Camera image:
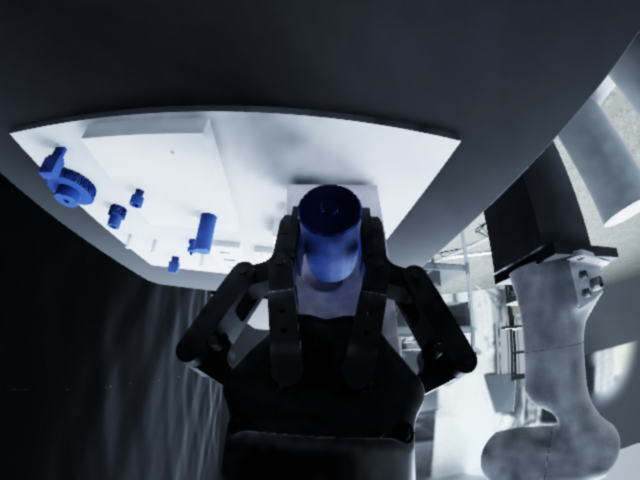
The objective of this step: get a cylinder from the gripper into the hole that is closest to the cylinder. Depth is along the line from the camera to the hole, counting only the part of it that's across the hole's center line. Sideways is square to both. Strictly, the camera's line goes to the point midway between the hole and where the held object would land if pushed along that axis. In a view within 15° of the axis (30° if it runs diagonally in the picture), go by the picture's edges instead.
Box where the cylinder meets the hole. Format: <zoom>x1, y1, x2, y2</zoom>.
<zoom>260, 180, 400, 320</zoom>
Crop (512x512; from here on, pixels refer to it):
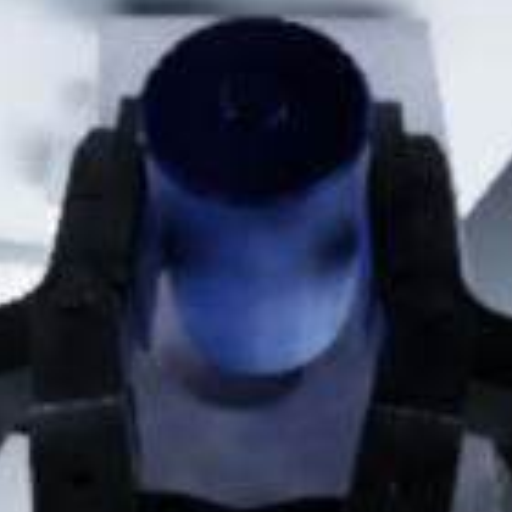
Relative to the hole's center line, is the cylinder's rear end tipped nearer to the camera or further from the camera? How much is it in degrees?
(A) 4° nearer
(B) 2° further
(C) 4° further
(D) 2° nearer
C
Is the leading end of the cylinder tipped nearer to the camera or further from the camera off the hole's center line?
Nearer
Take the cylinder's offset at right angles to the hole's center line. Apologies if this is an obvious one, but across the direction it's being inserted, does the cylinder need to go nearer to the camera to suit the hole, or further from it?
nearer
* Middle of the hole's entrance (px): (235, 322)
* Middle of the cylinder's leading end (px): (261, 293)
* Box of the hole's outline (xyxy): [146, 240, 322, 409]
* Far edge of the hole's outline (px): (265, 245)
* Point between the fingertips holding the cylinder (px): (261, 162)
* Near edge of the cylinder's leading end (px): (229, 370)
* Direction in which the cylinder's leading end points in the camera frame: [0.05, 0.50, 0.87]
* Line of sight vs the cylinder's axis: 26°
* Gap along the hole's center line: 5.5 mm
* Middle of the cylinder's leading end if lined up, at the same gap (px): (238, 313)
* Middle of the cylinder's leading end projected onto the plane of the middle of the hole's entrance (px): (257, 302)
